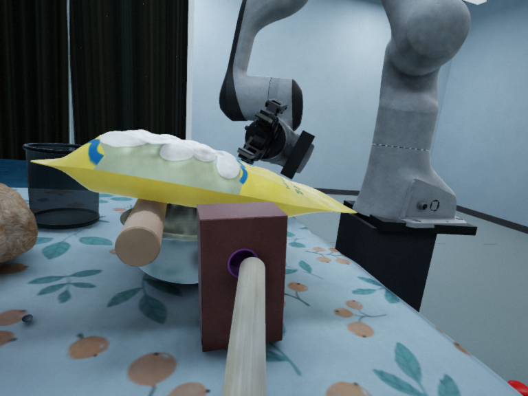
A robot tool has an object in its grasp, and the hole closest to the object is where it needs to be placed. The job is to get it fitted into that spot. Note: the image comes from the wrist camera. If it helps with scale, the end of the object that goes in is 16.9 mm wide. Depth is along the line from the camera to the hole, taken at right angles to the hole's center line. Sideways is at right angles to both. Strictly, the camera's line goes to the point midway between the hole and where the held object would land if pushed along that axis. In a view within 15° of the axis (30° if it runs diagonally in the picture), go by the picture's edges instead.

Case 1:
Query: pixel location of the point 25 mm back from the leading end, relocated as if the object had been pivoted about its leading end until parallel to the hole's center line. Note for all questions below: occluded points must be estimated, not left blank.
x=261, y=286
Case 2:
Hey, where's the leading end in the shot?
x=252, y=268
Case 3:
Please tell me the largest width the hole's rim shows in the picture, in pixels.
28
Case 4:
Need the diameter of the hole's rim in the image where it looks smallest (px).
25
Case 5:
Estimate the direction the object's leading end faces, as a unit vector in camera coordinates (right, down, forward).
[0.00, -0.29, 0.96]
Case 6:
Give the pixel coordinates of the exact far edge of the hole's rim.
x=248, y=274
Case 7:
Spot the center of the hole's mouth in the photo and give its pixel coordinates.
x=243, y=263
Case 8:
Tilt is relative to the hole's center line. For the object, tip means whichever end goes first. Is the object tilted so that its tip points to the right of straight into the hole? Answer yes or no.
yes
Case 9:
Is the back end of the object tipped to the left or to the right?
left
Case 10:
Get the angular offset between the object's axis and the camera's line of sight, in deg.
29
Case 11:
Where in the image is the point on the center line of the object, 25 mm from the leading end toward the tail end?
x=251, y=289
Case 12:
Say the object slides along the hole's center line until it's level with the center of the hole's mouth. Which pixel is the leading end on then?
x=251, y=265
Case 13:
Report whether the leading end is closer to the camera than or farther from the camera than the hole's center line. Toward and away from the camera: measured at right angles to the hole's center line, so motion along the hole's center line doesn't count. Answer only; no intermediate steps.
farther
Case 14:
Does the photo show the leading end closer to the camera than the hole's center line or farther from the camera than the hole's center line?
farther
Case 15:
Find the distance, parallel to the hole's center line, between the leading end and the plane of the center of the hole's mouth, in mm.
4 mm
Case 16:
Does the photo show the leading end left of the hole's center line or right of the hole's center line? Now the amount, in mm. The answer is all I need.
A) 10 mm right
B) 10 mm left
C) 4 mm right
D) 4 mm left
C
